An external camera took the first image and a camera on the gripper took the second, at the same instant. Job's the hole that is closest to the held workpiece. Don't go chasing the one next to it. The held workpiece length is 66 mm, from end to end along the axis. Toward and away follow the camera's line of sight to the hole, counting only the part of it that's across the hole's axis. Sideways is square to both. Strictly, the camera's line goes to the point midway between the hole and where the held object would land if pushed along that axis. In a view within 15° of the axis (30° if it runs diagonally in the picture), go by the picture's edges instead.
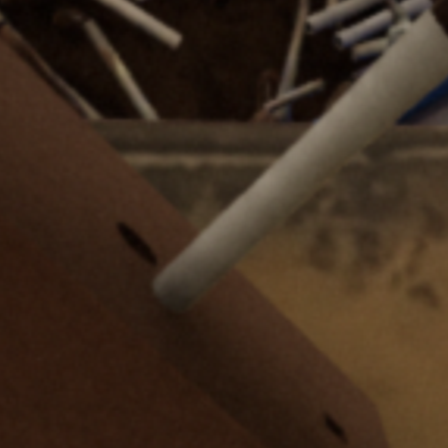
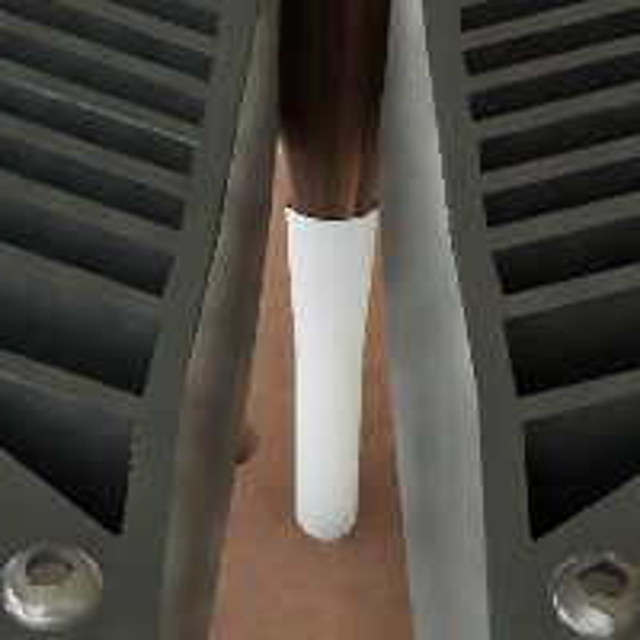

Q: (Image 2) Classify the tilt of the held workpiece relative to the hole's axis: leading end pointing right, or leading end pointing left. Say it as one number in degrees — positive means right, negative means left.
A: -1
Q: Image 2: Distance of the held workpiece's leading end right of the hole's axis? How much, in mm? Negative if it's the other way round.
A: 8.1
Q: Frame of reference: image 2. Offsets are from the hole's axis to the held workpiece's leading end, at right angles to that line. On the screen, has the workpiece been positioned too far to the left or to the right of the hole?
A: It has been positioned too far to the right.
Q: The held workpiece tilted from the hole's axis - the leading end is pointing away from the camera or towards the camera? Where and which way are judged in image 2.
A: away
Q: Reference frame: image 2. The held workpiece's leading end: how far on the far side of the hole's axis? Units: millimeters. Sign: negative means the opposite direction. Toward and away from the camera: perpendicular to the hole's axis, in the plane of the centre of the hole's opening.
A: -8.3
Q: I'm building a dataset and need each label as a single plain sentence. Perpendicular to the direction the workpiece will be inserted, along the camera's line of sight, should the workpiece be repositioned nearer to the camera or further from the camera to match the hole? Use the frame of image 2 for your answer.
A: It should be repositioned further from the camera.
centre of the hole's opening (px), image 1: (137, 243)
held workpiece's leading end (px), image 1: (168, 297)
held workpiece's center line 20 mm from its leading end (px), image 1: (299, 172)
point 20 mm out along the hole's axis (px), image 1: (265, 122)
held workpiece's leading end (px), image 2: (326, 514)
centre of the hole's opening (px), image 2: (219, 440)
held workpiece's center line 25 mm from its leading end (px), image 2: (329, 332)
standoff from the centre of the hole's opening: 1.0 mm
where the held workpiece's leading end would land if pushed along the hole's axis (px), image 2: (326, 522)
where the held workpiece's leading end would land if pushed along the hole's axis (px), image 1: (161, 303)
